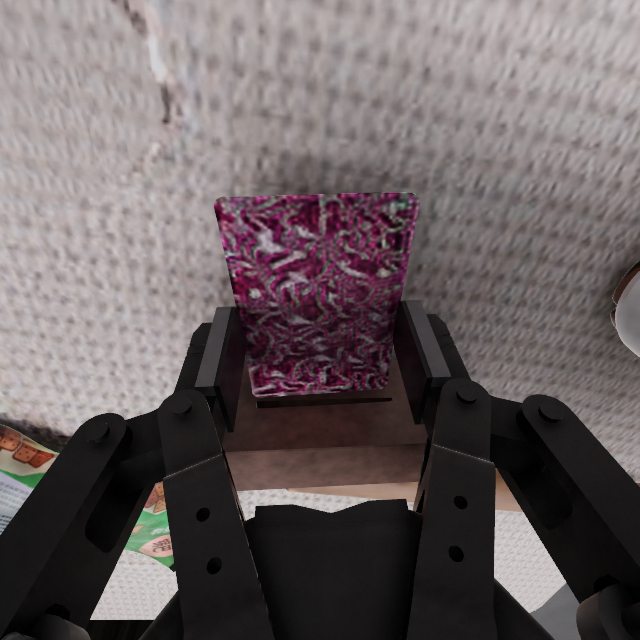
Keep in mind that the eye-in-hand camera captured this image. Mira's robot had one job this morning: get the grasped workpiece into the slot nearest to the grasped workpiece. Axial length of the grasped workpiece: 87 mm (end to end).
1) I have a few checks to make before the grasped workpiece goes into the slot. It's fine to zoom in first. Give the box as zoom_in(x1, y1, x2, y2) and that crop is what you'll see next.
zoom_in(170, 160, 510, 500)
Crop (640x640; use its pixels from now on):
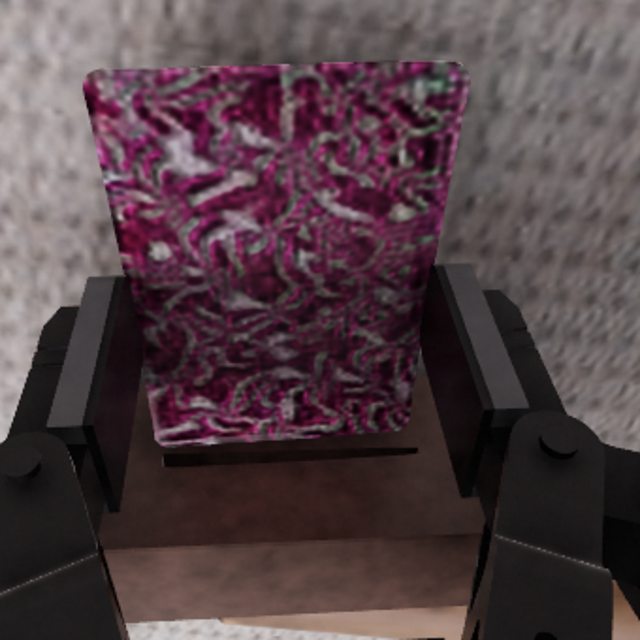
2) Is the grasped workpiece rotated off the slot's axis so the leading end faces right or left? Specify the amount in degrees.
2° right
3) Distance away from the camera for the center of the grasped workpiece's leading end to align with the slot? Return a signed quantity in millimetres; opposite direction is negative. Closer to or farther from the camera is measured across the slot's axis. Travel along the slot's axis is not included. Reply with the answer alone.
0.1
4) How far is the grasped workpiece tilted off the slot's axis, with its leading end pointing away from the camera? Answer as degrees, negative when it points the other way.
8
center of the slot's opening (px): [292, 457]
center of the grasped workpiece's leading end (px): [283, 438]
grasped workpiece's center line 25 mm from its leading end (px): [282, 362]
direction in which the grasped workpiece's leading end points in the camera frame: [0.01, 0.75, 0.66]
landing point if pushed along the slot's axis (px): [282, 457]
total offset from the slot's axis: 2.3 mm
